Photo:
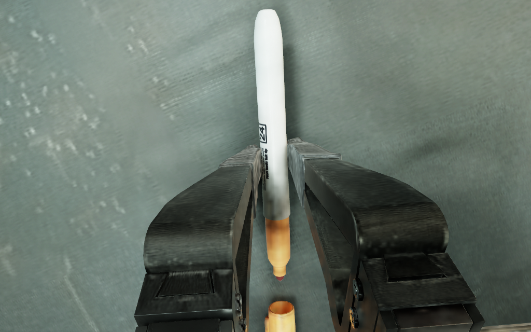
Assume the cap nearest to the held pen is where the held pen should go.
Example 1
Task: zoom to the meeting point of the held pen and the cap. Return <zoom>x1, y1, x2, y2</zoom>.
<zoom>230, 210, 340, 320</zoom>
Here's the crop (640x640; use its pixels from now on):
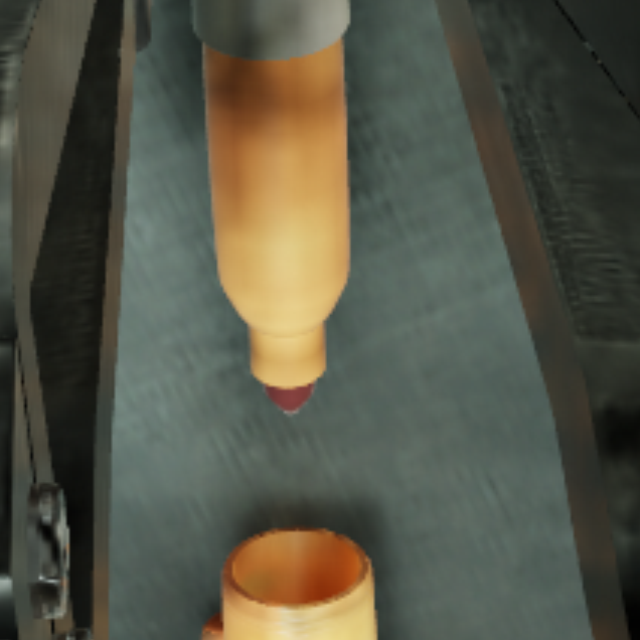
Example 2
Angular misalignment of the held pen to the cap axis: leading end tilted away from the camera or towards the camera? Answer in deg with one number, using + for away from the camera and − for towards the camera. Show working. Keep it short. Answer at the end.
If it were straight, the held pen would be seen about 62° from end-on
It's seen about 53° from end-on
Its rear end leans 62 - 53 = 9° towards the camera, so its leading end points away from the camera
Answer: 9
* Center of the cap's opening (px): (296, 566)
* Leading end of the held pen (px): (290, 411)
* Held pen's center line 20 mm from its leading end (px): (280, 208)
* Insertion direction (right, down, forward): [0.05, 0.99, 0.15]
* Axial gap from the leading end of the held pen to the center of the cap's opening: 14.5 mm
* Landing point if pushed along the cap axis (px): (298, 568)
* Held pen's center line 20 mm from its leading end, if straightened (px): (279, 189)
